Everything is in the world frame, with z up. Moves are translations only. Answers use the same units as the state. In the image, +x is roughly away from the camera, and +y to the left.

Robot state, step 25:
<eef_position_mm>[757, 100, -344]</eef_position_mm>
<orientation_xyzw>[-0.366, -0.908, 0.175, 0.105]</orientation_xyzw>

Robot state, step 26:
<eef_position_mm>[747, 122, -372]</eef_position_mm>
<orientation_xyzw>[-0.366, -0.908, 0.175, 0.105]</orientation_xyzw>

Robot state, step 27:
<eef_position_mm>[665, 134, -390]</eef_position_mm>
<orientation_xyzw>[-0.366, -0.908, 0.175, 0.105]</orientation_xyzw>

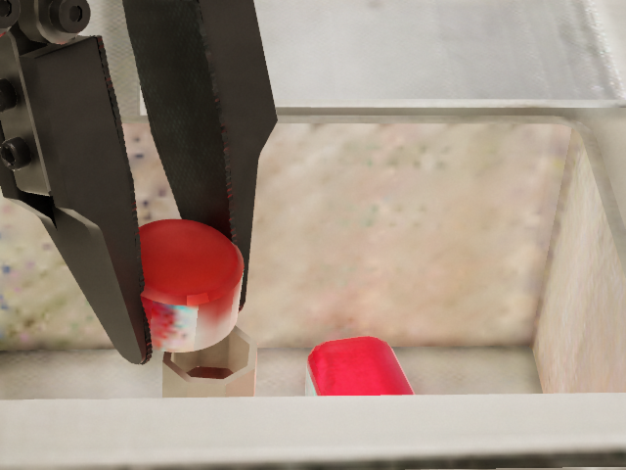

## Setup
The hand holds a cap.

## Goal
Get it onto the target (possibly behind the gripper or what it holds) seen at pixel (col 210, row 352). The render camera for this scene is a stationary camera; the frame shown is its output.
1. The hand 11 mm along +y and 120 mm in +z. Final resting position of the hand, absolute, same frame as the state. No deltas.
[665, 145, -270]

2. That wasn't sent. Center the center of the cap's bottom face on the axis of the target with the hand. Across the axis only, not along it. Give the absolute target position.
[664, 127, -390]

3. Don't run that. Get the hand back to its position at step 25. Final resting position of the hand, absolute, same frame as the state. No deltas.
[757, 100, -344]
